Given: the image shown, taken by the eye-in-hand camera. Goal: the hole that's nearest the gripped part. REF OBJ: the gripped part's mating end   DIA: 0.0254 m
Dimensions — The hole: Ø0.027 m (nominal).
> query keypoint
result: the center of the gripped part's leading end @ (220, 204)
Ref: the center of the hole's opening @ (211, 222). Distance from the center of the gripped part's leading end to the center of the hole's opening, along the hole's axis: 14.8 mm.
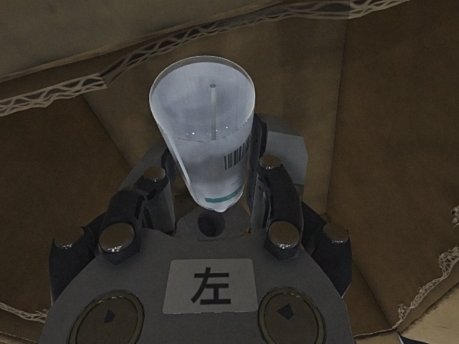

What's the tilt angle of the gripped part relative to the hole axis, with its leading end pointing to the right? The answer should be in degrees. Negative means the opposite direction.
22.4
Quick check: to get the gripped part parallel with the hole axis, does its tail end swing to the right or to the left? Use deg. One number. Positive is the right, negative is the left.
22.4
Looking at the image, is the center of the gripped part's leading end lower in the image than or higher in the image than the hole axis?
Higher
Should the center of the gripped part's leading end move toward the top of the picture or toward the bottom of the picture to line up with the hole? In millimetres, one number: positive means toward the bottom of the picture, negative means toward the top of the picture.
12.9
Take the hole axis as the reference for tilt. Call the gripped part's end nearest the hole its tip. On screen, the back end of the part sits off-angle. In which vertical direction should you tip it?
Up
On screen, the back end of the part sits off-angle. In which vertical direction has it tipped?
Down
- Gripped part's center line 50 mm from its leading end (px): (216, 183)
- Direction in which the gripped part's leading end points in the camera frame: [0.01, 0.43, 0.90]
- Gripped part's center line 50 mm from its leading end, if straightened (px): (243, 181)
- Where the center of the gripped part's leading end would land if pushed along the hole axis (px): (214, 209)
